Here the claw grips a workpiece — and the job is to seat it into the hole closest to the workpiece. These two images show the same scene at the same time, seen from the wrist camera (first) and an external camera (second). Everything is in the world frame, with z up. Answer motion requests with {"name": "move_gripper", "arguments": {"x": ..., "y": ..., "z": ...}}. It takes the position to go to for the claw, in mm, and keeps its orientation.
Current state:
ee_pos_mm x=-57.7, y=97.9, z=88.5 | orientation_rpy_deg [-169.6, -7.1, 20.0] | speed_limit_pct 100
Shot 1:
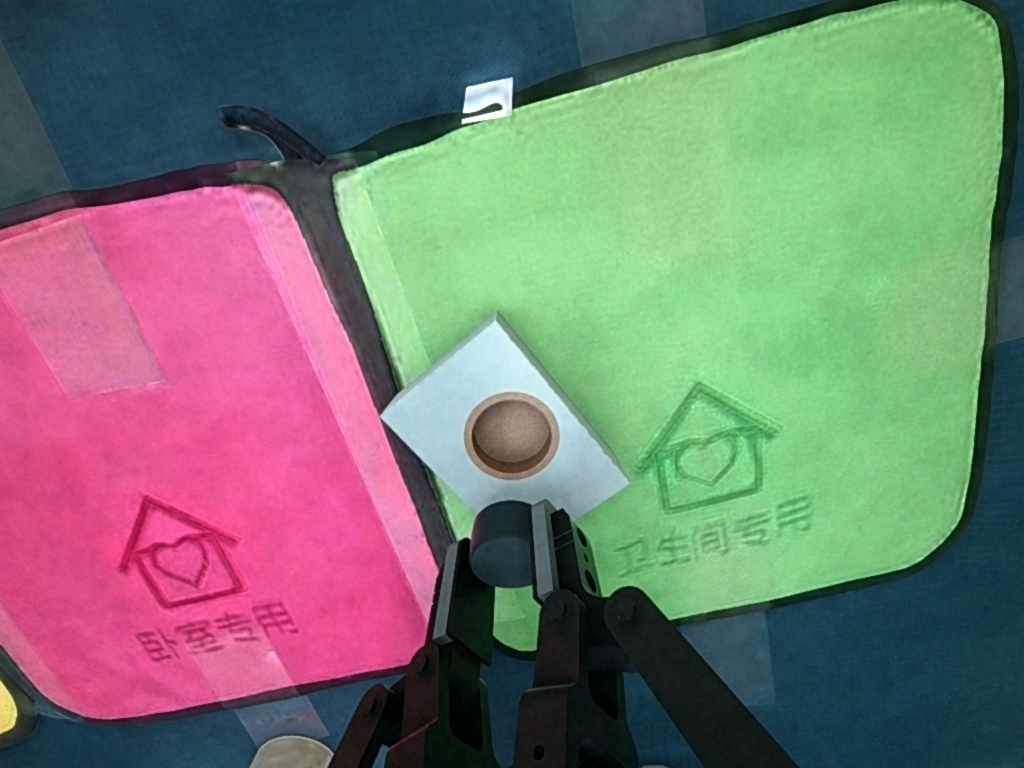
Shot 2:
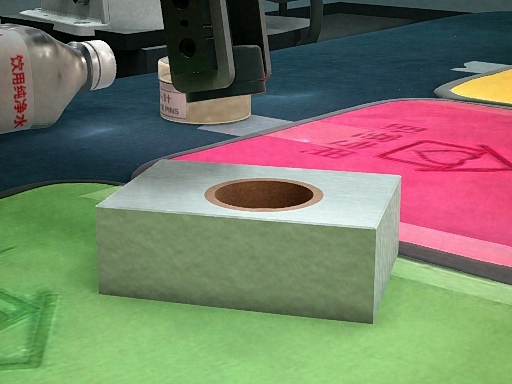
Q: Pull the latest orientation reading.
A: [-169.6, -7.1, 20.0]
